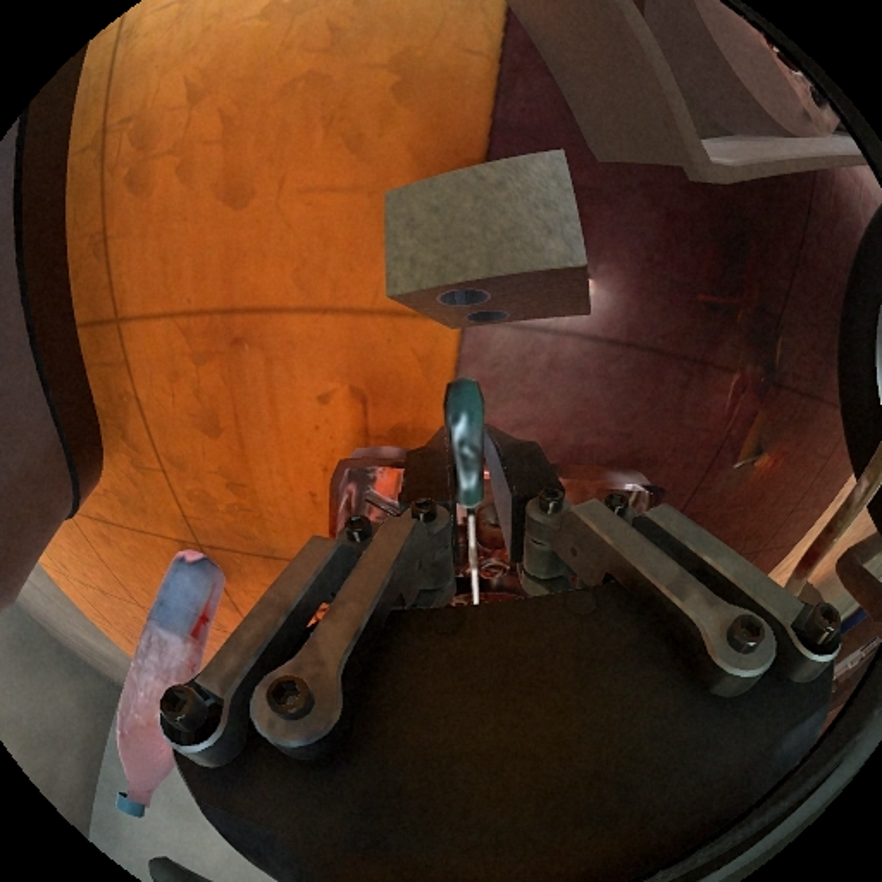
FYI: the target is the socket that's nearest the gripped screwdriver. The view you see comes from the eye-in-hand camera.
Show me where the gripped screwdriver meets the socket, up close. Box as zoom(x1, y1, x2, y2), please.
zoom(310, 240, 590, 520)
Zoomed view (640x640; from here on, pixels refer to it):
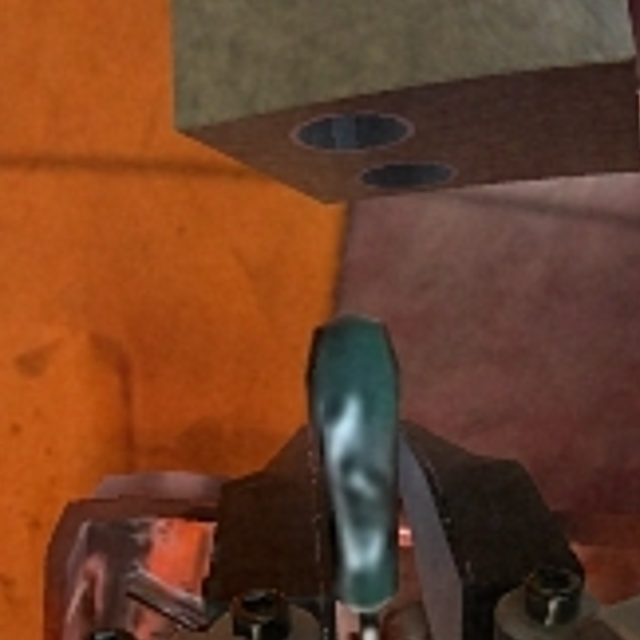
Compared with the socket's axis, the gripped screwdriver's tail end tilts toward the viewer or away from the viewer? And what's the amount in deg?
5 deg away
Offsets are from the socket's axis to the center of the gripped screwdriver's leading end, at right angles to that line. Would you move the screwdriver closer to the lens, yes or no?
Yes
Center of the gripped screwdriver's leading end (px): [349, 309]
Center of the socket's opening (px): [352, 133]
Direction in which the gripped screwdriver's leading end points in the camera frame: [-0.07, -0.99, -0.15]
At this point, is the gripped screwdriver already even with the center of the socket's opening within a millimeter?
No
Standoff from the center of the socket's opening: 27.5 mm
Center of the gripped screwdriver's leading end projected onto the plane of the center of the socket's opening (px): [339, 141]
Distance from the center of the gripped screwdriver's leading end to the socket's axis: 4.3 mm
